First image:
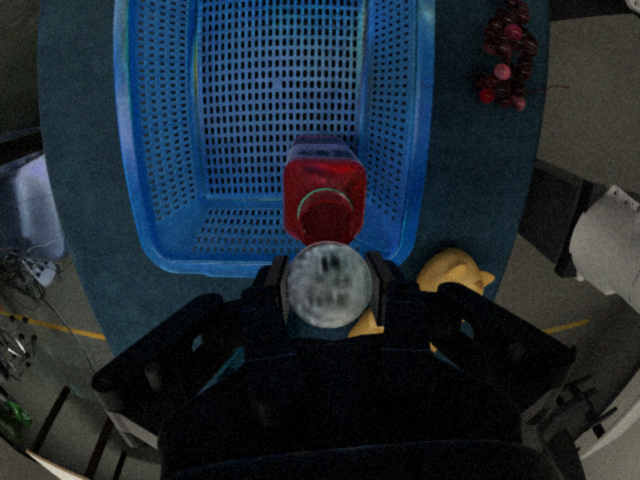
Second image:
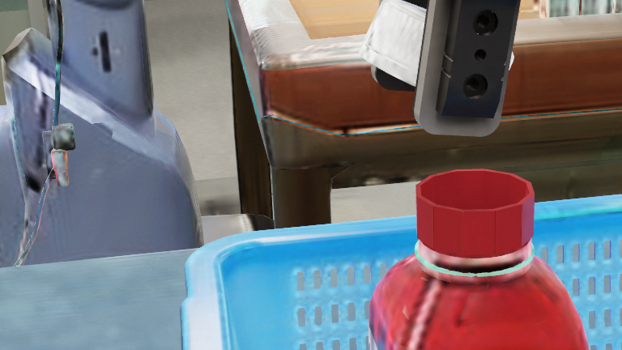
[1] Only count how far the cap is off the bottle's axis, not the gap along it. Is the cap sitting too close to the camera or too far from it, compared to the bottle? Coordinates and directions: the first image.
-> Too far

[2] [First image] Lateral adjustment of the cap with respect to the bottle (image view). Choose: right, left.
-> Right

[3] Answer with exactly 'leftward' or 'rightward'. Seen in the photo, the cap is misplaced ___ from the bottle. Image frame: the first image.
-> leftward

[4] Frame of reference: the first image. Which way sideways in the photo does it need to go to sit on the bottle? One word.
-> right

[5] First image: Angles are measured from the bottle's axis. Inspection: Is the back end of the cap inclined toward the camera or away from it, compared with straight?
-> The back end is inclined 26° toward the camera.

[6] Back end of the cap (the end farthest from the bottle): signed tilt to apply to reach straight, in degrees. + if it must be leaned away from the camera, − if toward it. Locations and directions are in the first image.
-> 26°
